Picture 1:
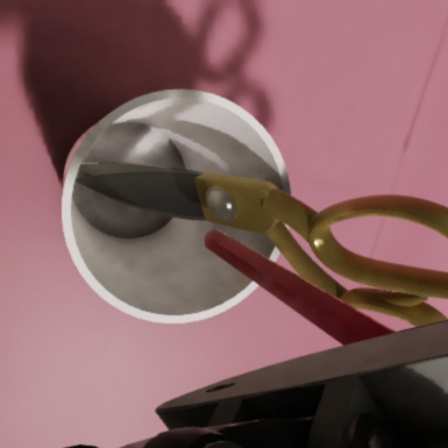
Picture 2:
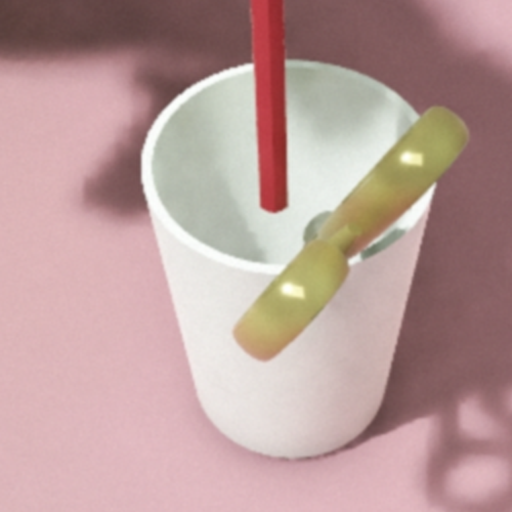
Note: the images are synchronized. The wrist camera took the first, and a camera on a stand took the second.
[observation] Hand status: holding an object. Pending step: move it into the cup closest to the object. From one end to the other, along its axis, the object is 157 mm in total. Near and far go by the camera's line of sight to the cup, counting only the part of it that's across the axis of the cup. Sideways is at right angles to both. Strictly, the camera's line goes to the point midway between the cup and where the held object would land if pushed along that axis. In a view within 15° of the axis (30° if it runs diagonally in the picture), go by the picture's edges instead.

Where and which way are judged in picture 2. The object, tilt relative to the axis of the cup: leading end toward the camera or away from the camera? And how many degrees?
Toward, 1.0°
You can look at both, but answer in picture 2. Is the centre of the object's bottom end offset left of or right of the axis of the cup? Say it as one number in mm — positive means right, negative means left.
-3.9
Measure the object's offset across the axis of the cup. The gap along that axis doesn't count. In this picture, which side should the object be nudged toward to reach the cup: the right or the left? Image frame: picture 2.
It should be nudged toward the right.
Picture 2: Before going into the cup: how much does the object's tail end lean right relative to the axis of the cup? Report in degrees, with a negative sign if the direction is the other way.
-0.1
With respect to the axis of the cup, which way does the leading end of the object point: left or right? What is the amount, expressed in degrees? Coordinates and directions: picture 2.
Right, 0.1°
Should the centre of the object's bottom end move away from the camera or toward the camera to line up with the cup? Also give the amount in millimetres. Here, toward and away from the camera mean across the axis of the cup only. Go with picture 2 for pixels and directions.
Away, 16.2 mm
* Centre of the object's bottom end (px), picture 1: (215, 240)
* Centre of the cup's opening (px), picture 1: (182, 209)
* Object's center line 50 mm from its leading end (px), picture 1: (261, 270)
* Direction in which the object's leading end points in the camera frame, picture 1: [-0.29, -0.16, 0.94]
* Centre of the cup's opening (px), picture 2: (287, 159)
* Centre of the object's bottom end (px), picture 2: (273, 201)
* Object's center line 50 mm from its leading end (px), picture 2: (269, 64)
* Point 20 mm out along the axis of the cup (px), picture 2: (286, 108)
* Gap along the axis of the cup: 0.2 mm
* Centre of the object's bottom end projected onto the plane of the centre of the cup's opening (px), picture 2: (273, 202)
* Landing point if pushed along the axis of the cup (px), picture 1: (214, 240)
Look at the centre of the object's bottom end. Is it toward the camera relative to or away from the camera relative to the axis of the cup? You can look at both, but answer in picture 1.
Away
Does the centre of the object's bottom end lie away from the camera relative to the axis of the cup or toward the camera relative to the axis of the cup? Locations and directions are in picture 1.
Away
